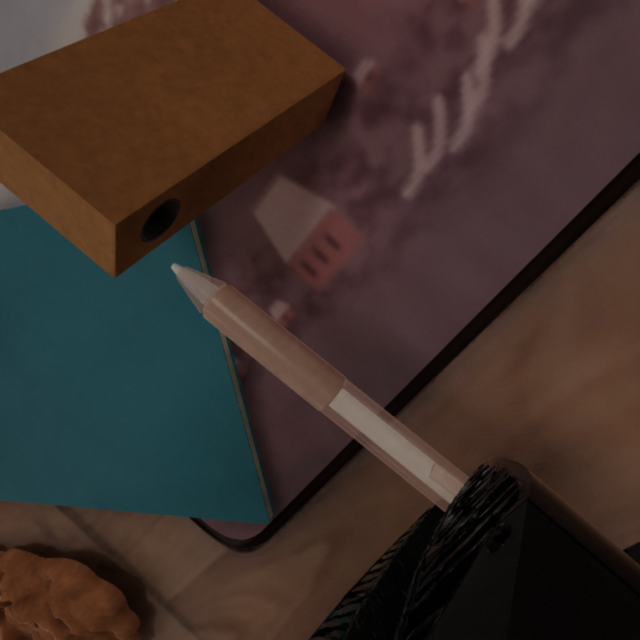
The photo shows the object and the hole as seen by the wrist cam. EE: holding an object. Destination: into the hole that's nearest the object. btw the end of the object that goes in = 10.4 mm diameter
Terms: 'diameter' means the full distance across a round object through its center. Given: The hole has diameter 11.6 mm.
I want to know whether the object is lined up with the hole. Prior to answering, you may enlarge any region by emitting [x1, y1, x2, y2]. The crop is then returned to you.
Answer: [60, 150, 290, 380]
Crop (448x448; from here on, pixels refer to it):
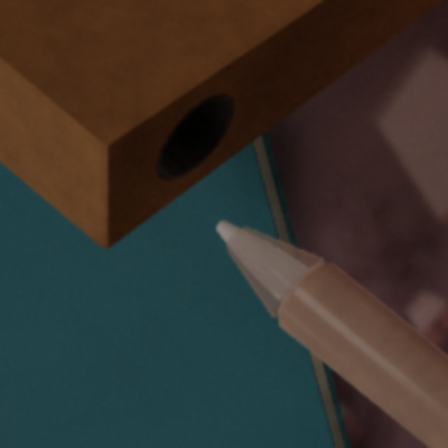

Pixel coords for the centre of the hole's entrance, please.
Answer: (196, 137)

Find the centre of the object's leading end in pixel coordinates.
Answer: (219, 224)

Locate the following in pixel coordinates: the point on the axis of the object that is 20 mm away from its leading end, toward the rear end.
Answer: (341, 322)

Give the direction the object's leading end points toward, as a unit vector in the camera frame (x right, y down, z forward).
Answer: [-0.78, -0.62, 0.07]

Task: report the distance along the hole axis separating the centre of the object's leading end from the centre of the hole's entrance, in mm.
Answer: 6.7

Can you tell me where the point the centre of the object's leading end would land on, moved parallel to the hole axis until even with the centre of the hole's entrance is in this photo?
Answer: (180, 191)

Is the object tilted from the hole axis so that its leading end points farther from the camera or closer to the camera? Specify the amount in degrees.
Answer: 1 degree closer

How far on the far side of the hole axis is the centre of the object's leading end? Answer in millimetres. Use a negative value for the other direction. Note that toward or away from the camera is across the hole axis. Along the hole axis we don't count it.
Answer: 7.1

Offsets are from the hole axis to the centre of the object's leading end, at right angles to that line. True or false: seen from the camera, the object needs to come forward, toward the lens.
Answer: True

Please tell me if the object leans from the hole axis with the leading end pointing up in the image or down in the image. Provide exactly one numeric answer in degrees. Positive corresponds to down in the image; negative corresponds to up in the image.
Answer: 1

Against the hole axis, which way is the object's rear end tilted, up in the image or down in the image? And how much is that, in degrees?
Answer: 1 degree up
